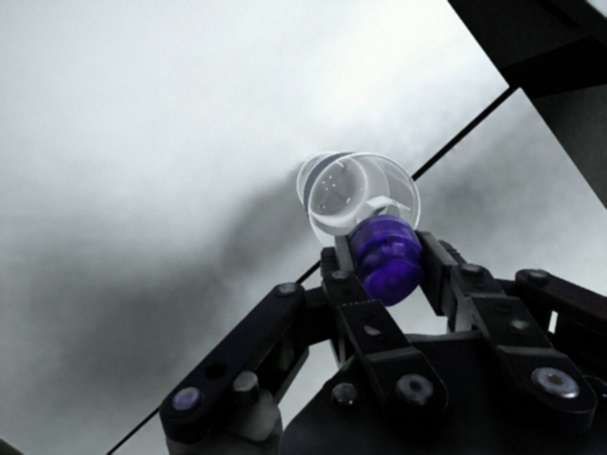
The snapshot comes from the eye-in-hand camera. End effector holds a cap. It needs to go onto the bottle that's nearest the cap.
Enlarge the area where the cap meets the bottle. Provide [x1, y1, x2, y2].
[280, 150, 440, 310]
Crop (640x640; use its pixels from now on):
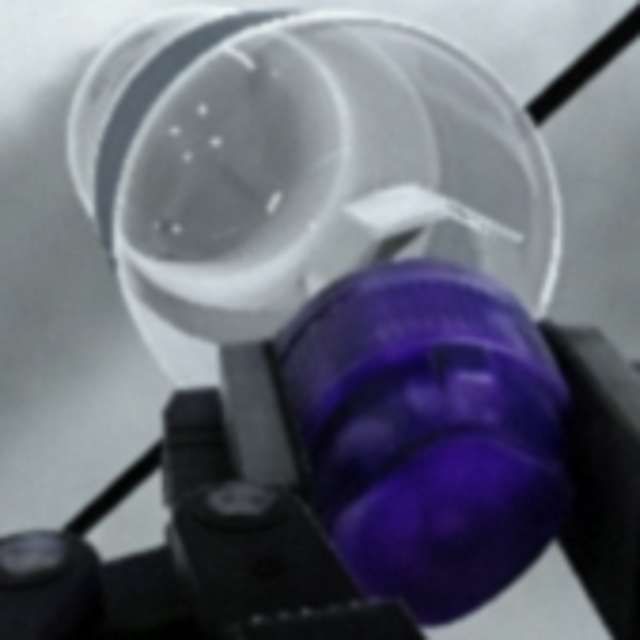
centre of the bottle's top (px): (440, 309)
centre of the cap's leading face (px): (403, 379)
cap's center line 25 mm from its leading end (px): (449, 512)
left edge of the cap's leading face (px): (264, 376)
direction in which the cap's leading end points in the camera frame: [0.01, -0.49, 0.87]
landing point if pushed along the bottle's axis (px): (369, 348)
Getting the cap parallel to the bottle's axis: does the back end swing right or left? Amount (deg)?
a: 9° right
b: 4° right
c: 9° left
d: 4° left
b
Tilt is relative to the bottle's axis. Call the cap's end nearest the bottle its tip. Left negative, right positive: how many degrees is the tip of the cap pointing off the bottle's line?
4°
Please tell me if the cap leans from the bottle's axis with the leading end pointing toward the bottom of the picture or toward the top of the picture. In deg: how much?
up, 17°
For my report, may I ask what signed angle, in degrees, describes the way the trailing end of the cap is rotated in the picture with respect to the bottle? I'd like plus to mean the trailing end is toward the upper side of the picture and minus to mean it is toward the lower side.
-17°
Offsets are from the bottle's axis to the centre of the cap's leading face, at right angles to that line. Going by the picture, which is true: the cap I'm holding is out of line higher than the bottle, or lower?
lower
